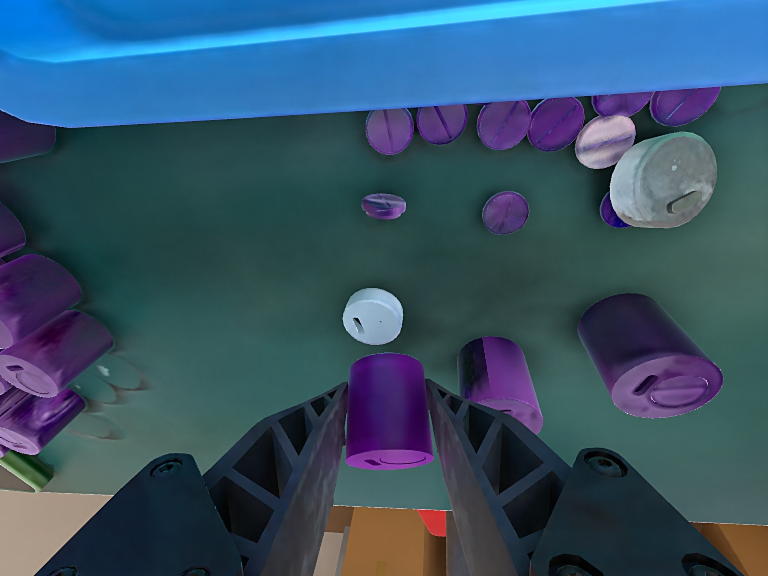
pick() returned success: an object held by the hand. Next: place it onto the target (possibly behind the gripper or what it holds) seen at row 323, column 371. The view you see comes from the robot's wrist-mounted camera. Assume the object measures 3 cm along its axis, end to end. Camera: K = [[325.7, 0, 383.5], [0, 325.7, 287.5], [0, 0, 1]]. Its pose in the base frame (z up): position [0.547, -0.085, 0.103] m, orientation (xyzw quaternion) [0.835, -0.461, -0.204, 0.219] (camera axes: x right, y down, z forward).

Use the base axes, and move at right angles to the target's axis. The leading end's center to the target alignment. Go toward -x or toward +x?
+x
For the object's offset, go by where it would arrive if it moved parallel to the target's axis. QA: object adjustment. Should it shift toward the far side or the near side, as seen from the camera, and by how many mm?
Near side, 9.6 mm
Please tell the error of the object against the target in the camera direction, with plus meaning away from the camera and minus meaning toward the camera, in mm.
+9.6 mm
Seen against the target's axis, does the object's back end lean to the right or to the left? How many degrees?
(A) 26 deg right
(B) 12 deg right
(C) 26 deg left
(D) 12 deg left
B
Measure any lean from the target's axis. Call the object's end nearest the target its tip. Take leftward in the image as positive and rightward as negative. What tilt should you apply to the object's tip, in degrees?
-12°
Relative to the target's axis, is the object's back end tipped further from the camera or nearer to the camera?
further
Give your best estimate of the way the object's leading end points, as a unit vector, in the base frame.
[0.17, 0.28, -0.95]
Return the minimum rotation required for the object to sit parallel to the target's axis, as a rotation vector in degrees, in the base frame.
[-16, 10, 0]
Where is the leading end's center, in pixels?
(386, 370)
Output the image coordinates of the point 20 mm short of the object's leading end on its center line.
(388, 427)
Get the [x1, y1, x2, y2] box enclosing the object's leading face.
[349, 352, 423, 385]
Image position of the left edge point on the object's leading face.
(349, 369)
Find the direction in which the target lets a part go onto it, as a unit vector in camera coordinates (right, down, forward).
[0.14, -0.55, 0.82]
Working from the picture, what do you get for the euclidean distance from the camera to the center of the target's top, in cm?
12.6 cm
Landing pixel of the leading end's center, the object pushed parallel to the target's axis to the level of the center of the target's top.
(390, 346)
